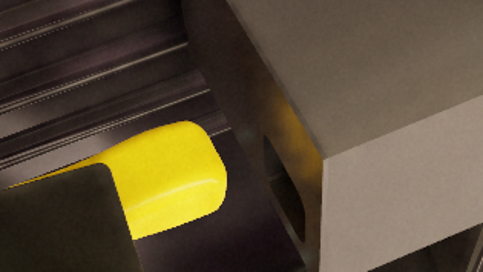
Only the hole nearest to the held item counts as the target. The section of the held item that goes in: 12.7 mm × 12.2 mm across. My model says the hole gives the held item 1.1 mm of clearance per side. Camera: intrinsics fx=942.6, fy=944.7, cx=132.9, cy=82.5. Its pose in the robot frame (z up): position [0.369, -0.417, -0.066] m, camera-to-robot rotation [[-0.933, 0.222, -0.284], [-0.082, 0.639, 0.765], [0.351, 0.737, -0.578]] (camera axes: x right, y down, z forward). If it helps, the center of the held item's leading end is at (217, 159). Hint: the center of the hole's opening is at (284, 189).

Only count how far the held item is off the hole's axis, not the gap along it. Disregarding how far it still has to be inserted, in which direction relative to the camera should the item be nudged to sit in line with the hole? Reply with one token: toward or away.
away

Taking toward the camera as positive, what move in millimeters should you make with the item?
-3 mm

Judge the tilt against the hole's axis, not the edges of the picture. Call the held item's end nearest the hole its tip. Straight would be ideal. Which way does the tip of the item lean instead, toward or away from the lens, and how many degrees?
Away from the lens, 4°

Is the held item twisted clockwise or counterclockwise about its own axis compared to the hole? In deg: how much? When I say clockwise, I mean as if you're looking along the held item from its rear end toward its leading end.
clockwise, 6°

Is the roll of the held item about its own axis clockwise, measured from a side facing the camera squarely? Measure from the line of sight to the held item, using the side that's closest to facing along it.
no

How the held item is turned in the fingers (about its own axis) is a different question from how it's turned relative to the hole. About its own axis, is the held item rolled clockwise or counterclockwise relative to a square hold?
clockwise

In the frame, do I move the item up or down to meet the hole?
down

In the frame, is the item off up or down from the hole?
up

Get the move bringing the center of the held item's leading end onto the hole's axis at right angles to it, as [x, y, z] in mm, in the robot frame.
[-1.5, 6.4, 5.5]

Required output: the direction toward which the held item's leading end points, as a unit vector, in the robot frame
[-0.99, -0.16, -0.01]

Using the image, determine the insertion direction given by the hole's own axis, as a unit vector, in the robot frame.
[-0.97, -0.23, 0.00]

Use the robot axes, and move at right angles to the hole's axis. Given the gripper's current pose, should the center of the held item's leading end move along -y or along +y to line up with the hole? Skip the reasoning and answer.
+y

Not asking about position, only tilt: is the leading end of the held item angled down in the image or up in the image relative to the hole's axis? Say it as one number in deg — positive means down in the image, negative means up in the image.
1

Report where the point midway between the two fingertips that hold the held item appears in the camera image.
(44, 217)

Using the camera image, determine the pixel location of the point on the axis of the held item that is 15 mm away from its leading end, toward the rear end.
(124, 195)

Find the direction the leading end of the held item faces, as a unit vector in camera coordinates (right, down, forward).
[0.93, -0.33, 0.16]

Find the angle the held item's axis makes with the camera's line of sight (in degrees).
77°

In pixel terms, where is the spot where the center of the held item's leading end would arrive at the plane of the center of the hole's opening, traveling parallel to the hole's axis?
(267, 139)
